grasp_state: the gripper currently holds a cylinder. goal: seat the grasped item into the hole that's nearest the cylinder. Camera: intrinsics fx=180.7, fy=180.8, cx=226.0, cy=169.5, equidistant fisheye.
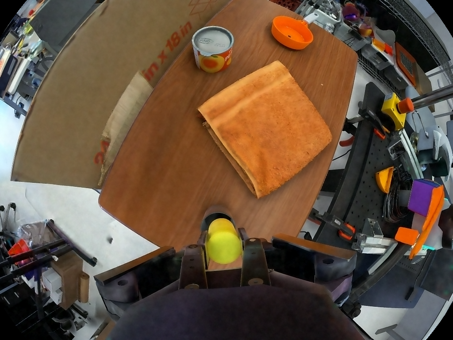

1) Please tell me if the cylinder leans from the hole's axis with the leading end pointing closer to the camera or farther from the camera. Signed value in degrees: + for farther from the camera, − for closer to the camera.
2
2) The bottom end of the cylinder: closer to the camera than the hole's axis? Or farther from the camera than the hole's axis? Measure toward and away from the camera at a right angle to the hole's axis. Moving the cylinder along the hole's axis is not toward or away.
Closer
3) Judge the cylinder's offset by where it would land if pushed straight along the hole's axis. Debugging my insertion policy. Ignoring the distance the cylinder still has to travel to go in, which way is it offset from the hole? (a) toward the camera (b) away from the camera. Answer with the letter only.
a
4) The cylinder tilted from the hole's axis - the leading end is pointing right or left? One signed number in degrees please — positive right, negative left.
-1
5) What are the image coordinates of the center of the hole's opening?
x=218, y=229
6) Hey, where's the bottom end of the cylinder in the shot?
x=221, y=230
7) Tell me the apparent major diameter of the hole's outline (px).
34
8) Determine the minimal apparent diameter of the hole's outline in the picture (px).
31
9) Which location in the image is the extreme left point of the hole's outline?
x=201, y=229
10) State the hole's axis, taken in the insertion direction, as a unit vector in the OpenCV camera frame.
[-0.05, 0.04, 1.00]
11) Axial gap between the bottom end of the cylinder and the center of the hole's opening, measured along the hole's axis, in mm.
Unclear from this far: probably 6 to 30 mm. A closer look would settle it.
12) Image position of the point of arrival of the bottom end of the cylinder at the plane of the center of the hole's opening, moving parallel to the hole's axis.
x=221, y=226
